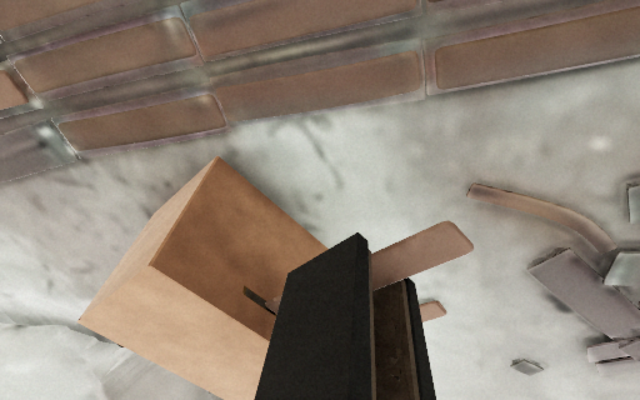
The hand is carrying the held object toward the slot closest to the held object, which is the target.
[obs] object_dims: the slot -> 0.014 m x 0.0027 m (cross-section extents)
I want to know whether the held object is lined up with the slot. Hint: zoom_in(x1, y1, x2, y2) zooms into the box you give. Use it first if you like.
zoom_in(210, 240, 340, 370)
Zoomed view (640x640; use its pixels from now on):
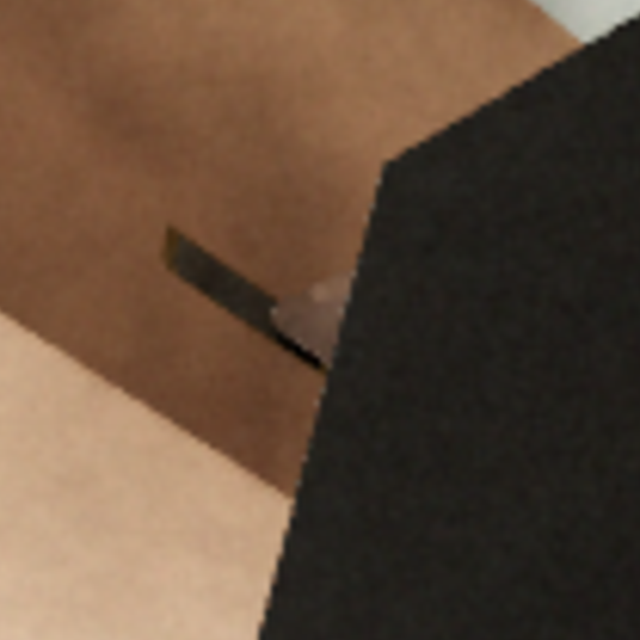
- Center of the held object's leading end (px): (328, 363)
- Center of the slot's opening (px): (253, 305)
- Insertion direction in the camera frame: [-0.72, 0.48, 0.50]
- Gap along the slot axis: 0.22 cm
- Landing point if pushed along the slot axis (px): (306, 374)

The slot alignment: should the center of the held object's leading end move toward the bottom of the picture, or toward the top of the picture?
Up

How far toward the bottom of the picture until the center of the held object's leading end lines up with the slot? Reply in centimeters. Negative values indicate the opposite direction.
-0.55

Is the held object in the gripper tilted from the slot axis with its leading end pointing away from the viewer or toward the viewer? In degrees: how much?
Away, 1.6°

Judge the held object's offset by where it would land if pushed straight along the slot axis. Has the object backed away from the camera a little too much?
Yes

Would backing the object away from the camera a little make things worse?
Yes
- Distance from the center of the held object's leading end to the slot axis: 0.58 cm
